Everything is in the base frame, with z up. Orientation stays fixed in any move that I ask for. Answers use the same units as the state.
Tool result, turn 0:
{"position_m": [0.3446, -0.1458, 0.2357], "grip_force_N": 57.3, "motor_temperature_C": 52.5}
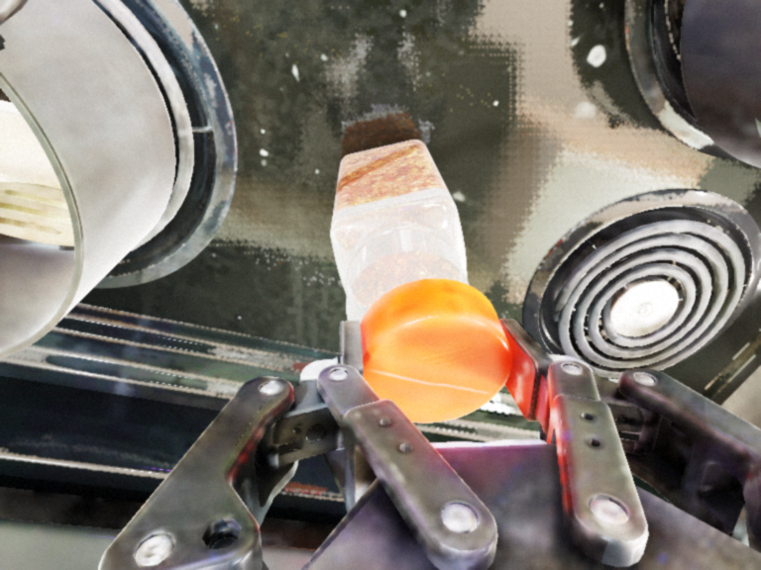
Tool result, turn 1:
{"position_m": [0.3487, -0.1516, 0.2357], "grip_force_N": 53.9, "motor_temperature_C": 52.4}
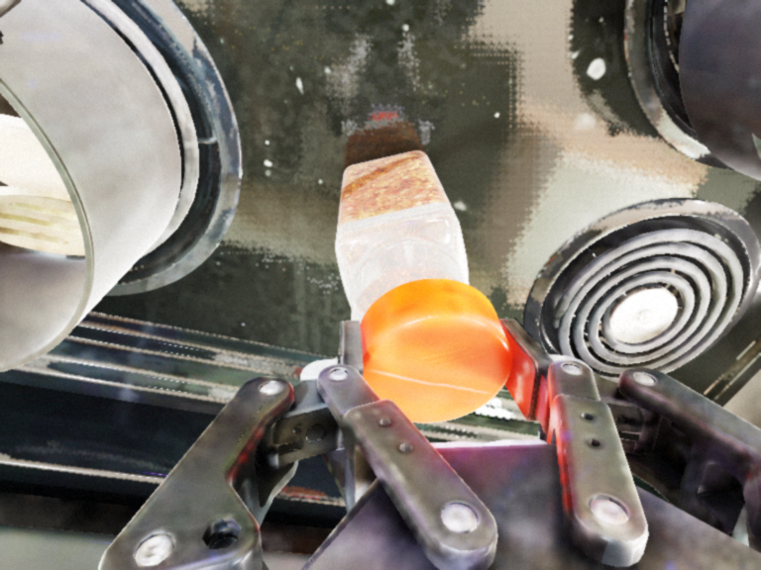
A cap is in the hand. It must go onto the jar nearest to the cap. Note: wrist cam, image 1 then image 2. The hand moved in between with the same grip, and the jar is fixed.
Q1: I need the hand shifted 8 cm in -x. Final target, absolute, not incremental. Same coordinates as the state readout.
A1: [0.2687, -0.1516, 0.2357]
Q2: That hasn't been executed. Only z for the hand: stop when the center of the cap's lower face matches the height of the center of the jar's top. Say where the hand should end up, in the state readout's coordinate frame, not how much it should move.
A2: [0.3487, -0.1516, 0.2296]
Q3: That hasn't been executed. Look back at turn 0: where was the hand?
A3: [0.3446, -0.1458, 0.2357]
